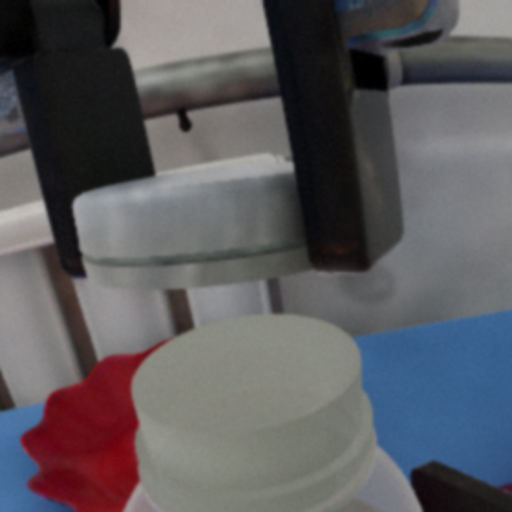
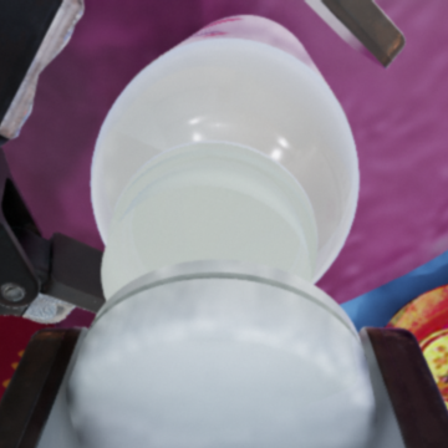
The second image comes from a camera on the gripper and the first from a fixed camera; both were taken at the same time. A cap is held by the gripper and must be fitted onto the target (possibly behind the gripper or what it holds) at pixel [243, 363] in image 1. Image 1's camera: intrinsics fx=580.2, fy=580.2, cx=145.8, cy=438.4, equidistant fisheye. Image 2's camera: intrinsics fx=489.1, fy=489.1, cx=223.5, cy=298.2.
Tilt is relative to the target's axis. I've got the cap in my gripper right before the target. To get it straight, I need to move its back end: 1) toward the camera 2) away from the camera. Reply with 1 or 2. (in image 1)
1
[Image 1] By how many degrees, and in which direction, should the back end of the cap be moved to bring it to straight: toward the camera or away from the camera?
6°, toward the camera
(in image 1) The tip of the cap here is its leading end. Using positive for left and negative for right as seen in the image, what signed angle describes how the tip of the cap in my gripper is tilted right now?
4°
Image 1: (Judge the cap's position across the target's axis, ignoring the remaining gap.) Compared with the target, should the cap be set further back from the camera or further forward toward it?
Further forward
